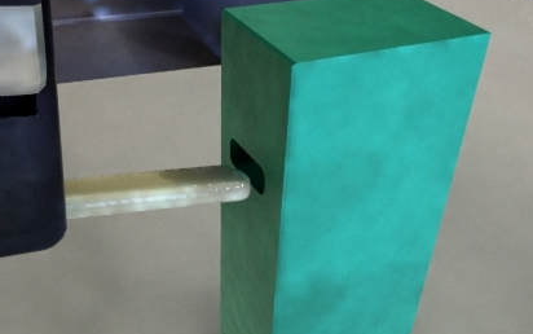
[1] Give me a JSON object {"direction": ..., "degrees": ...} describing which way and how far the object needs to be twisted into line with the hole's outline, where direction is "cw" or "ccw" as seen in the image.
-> {"direction": "cw", "degrees": 12}

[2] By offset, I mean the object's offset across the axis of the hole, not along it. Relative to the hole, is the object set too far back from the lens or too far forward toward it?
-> Too far forward toward the lens, 1.4 mm.

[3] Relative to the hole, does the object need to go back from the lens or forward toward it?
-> Back from the lens, 1.4 mm.

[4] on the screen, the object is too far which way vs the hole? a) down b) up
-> a

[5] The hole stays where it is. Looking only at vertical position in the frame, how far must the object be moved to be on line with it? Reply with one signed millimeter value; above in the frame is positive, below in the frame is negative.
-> +2.3 mm

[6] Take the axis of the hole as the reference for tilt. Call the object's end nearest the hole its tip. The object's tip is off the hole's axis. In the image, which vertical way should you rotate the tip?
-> Up

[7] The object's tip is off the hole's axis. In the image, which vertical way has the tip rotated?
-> Down
